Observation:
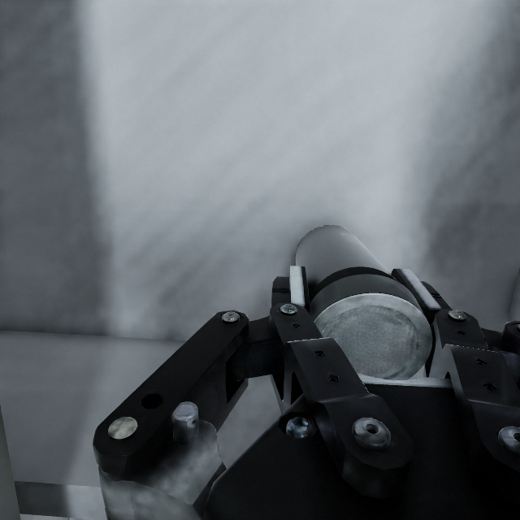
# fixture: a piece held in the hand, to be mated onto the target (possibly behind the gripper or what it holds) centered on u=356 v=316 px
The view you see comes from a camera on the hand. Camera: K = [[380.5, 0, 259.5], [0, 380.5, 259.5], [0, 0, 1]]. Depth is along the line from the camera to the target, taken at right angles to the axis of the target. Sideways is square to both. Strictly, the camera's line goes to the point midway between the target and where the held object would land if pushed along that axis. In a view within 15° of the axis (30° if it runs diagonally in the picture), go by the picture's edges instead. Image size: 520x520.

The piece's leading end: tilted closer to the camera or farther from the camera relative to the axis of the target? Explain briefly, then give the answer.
If it were straight, the piece would be seen about 27° from end-on
It's seen about 37° from end-on
Its rear end leans 37 - 27 = 10° farther from the camera, so its leading end points closer to the camera
Answer: Closer
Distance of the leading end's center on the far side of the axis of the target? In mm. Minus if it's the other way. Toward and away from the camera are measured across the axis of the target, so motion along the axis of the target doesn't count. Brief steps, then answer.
Leading end at (361, 323), target at (356, 316)
Gap along the axis ≈ 10.8 mm
Pushed straight on, it lands at (355, 311)
Its miss has a component of 5.0 px closer to the camera
Scale that way ≈ 2.39 px/mm
Offset = 5.0 / 2.39 = 2.1 mm
Answer: -2.1
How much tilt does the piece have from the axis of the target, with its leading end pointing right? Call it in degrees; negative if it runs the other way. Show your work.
Leading end at (361, 323)
10 mm back along its center line: (366, 341)
If it were straight, that would be at (367, 336)
The difference has a component of 3.0 px left
At about 3.04 px/mm, that's 3.0 / 3.04 = 1.0 mm
Its rear end leans asin(1.0 / 10) = 6° that way, so its leading end points right
Answer: 6
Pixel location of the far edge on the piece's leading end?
(380, 364)
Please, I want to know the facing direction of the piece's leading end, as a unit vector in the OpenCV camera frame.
[0.07, -0.44, 0.89]
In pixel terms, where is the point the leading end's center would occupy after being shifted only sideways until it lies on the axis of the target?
(362, 329)
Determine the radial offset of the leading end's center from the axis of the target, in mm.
2.1 mm
